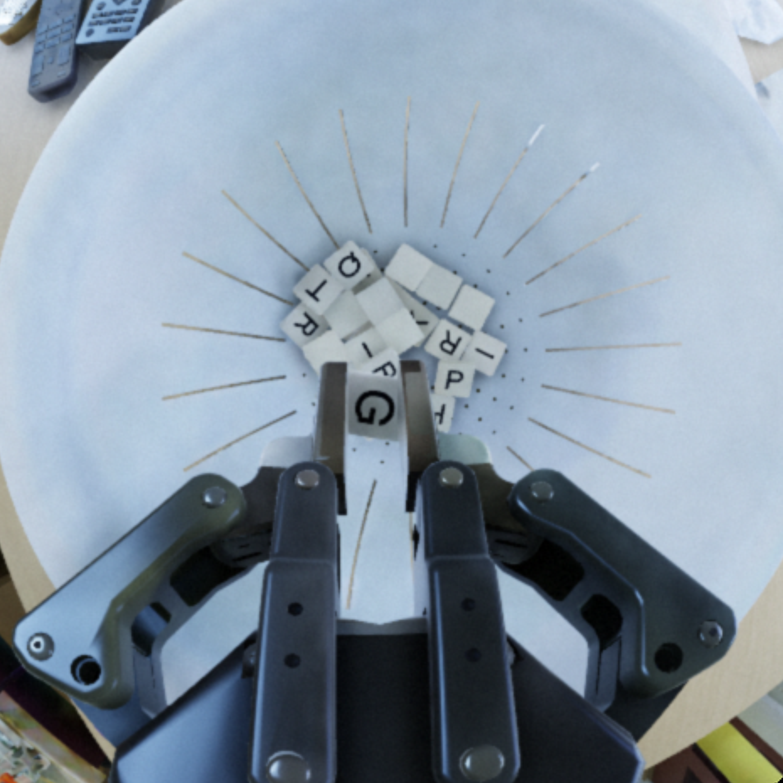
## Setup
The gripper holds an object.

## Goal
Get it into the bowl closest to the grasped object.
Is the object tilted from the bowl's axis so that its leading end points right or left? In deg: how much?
Can't tell exactly from this view: probably between 8° left and 23° right. A closer look or another angle would help.
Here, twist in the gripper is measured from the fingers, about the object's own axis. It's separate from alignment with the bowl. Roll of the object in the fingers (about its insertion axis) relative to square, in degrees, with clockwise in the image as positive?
11°
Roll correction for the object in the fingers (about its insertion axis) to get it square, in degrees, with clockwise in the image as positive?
-11°
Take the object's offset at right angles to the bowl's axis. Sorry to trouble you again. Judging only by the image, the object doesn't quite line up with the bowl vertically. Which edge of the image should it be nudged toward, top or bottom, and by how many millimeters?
Top, 11 mm
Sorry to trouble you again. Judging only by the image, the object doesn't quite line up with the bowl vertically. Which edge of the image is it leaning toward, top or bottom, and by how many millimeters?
Bottom, 11 mm
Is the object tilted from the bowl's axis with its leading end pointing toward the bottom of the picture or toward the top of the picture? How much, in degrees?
Unclear from this view: probably between 21° up and 9° down. A closer look or another angle would help.
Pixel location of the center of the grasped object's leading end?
x=374, y=404
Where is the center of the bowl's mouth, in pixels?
x=441, y=362
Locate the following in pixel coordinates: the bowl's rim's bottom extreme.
x=433, y=620
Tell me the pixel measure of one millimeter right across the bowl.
2.8
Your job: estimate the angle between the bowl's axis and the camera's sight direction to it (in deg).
10°
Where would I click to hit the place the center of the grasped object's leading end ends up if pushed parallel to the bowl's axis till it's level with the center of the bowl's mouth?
x=372, y=395
